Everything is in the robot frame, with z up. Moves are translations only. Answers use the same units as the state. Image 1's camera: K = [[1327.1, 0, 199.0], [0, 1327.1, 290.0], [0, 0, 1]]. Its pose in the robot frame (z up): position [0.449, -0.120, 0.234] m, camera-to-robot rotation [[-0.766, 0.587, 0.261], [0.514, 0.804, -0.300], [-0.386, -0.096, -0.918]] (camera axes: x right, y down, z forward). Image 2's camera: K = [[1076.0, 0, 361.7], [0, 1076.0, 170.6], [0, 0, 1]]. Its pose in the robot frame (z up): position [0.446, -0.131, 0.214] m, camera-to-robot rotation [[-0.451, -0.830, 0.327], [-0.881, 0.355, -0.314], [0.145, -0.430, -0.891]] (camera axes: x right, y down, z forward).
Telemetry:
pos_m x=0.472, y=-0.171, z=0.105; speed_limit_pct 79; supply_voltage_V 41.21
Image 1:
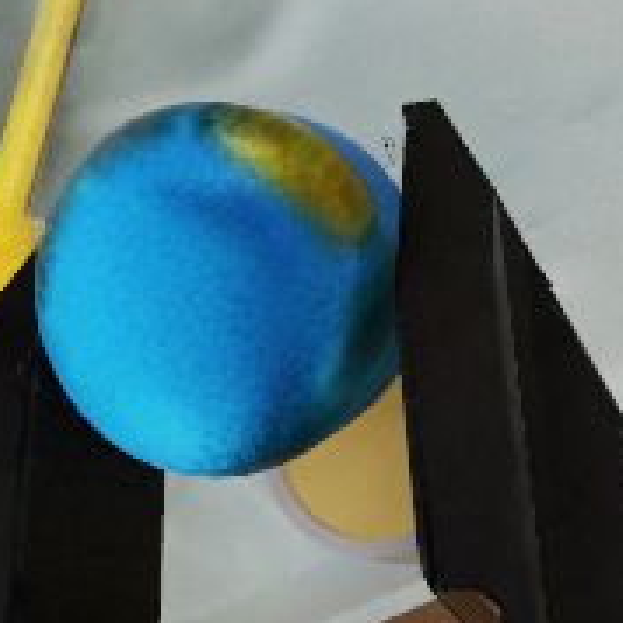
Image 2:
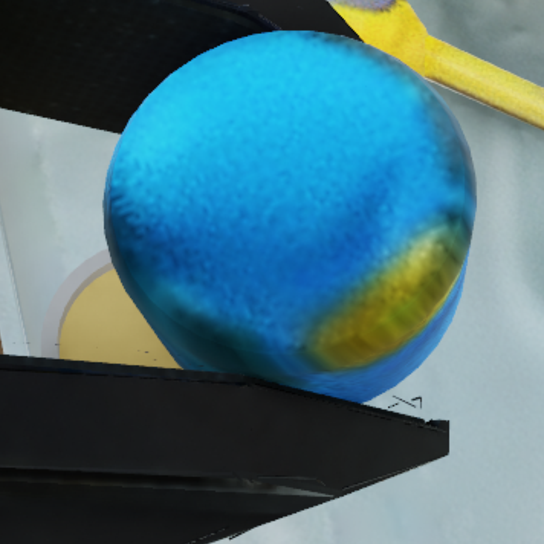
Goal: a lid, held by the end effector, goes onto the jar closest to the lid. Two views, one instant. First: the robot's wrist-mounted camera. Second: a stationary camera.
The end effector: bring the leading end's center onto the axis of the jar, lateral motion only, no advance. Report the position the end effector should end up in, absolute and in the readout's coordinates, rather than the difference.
x=0.480, y=-0.156, z=0.105
